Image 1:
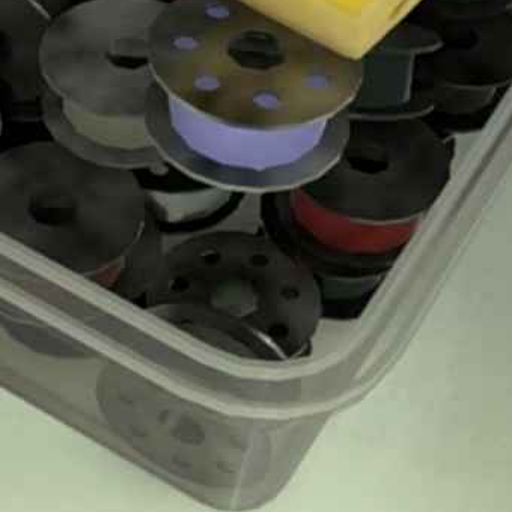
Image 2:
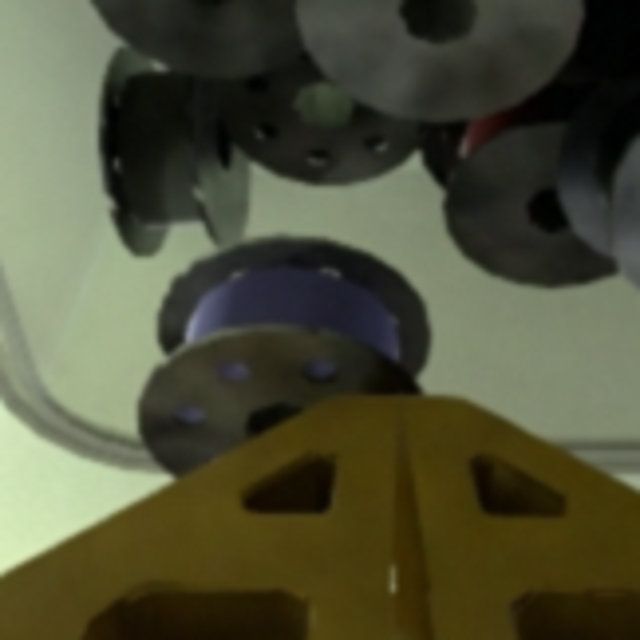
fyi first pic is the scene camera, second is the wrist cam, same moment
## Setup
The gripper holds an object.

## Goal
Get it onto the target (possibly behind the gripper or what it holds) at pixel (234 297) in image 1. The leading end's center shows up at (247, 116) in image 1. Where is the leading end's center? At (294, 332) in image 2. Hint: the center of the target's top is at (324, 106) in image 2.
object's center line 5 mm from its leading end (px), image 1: (252, 79)
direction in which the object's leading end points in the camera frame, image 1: [-0.13, 0.68, 0.72]
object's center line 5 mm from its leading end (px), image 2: (289, 385)
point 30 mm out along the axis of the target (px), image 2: (295, 355)
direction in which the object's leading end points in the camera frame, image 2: [0.02, -0.59, 0.80]
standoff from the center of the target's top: 29 mm
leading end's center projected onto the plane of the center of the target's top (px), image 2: (323, 93)
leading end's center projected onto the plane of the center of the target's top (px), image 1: (223, 291)

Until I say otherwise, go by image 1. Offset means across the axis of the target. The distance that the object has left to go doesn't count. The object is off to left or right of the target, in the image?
Left

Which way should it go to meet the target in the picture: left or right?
Right

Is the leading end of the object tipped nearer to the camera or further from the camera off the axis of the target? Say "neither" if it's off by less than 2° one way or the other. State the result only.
neither
